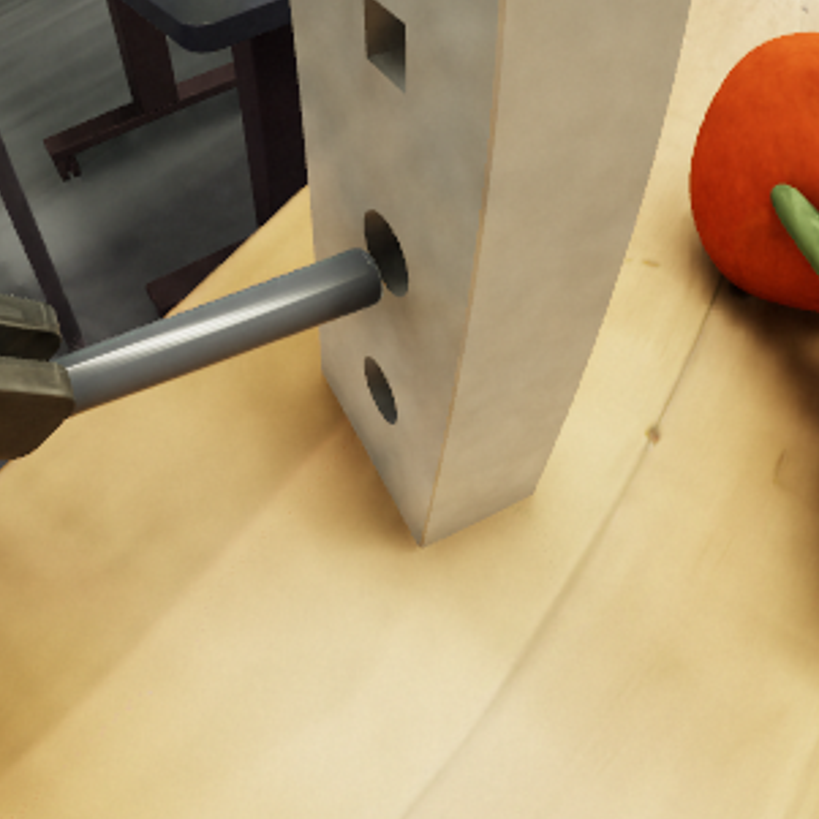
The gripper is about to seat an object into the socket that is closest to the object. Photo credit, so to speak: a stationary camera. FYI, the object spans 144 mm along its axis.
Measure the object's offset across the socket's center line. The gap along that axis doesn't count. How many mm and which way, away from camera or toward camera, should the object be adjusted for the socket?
2 mm toward the camera.

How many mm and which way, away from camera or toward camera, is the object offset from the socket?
2 mm away from the camera.

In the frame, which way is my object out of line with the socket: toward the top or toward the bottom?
bottom

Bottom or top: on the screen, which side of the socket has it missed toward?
bottom

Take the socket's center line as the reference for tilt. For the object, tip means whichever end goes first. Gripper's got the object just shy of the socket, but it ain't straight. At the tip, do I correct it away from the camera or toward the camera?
Away
